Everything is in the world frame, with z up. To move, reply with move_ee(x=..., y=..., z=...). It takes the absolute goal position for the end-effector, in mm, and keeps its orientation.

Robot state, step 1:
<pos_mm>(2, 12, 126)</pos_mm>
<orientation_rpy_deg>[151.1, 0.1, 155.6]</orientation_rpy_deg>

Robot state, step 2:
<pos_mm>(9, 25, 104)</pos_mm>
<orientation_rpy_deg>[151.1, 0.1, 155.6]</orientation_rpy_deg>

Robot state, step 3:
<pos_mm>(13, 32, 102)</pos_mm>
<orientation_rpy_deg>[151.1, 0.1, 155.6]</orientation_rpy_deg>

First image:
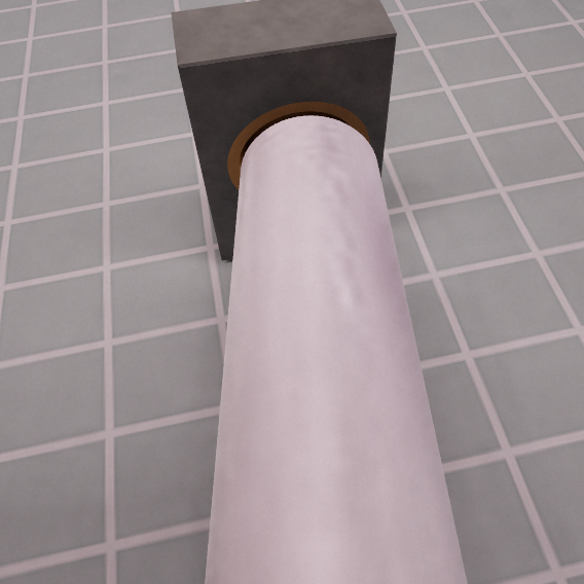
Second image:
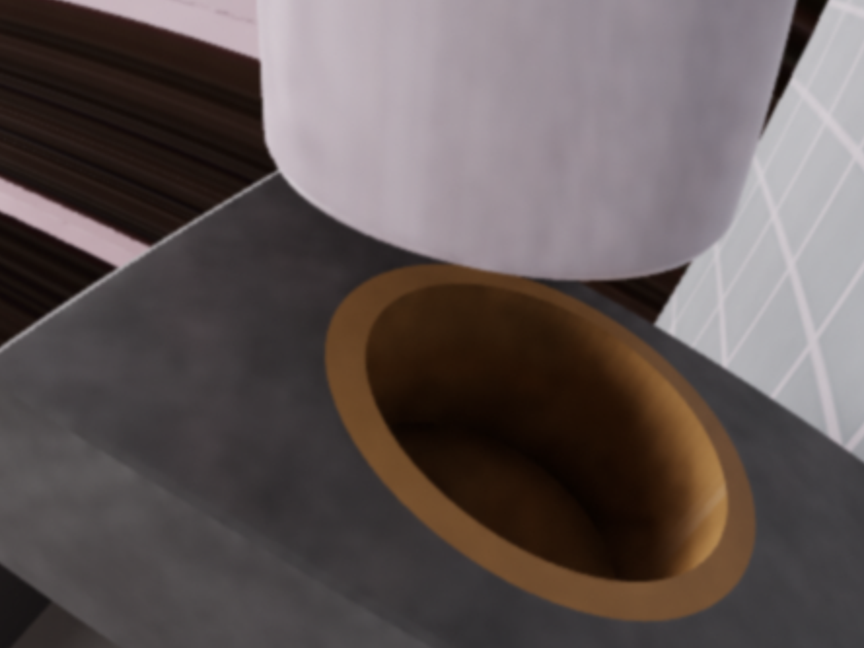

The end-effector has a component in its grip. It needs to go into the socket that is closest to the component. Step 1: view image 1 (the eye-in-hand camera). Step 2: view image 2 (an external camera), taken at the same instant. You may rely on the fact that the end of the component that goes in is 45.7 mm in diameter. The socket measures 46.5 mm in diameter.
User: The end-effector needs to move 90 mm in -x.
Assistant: move_ee(x=-77, y=32, z=102)
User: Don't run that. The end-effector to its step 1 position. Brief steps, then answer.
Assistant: Now at (13, 32, 102)
Move by (-11, -20, 24)
x: 13 - 11 = 2
y: 32 - 20 = 12
z: 102 + 24 = 126
Final answer: move_ee(x=2, y=12, z=126)
